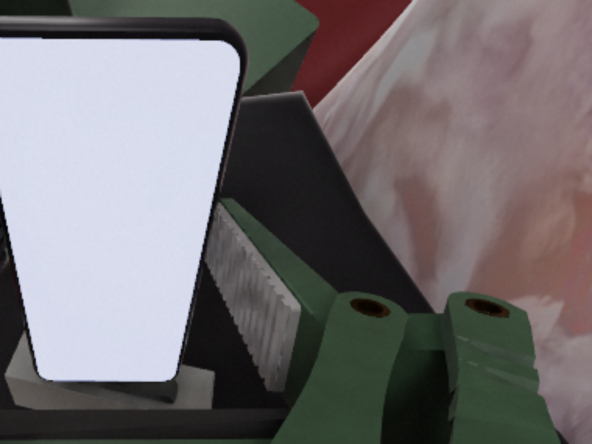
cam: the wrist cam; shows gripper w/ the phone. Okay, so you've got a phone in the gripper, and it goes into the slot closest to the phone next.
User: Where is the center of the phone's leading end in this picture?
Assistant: [107, 375]
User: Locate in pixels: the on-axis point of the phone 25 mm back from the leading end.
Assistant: [107, 347]
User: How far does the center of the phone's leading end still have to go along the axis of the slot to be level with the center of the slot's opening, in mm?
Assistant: 8.3 mm
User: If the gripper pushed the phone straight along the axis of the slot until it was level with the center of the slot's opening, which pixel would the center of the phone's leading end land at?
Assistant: [107, 383]
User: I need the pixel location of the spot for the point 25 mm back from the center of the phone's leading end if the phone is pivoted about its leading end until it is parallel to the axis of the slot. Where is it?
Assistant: [106, 350]
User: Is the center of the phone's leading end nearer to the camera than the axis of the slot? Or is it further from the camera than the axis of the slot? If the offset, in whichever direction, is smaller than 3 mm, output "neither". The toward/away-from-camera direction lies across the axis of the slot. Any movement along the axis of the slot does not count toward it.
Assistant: Nearer
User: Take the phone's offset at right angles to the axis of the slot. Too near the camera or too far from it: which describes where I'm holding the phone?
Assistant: Too near the camera.
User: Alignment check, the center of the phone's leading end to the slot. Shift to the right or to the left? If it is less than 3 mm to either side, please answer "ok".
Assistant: ok
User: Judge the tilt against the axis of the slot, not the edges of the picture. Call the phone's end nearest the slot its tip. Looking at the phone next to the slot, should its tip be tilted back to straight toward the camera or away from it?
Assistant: Its tip should be tilted back away from the camera.
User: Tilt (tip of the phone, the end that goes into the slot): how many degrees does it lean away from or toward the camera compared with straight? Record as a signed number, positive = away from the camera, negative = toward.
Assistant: -3.0°
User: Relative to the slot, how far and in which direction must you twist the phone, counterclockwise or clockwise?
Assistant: Twist it 13.5° clockwise.
